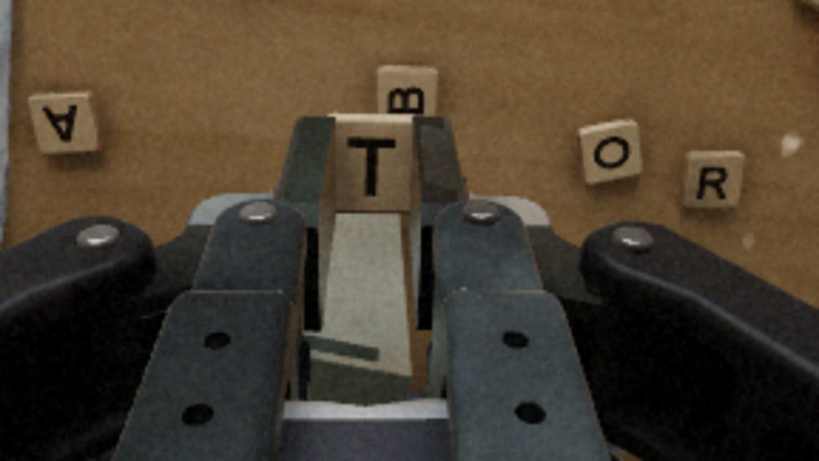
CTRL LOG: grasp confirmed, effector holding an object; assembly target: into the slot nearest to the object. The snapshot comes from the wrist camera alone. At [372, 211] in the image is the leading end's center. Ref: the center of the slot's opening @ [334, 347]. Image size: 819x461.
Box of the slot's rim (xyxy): [286, 331, 380, 363]
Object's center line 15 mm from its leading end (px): [373, 136]
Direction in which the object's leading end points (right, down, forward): [-0.03, 0.96, 0.27]
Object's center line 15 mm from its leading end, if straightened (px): [389, 139]
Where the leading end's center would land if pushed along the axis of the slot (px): [335, 363]
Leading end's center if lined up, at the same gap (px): [369, 200]

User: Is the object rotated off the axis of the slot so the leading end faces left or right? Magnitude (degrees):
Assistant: Right, 12°

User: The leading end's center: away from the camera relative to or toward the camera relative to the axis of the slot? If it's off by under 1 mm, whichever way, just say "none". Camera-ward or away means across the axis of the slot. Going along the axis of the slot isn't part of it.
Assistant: Toward

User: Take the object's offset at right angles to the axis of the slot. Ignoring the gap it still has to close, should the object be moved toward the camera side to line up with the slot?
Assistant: No

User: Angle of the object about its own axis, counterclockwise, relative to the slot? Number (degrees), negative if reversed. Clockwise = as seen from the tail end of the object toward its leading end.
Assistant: -1

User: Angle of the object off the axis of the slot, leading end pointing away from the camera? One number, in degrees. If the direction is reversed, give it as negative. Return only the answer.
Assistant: -3

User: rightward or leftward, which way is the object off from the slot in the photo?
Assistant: rightward
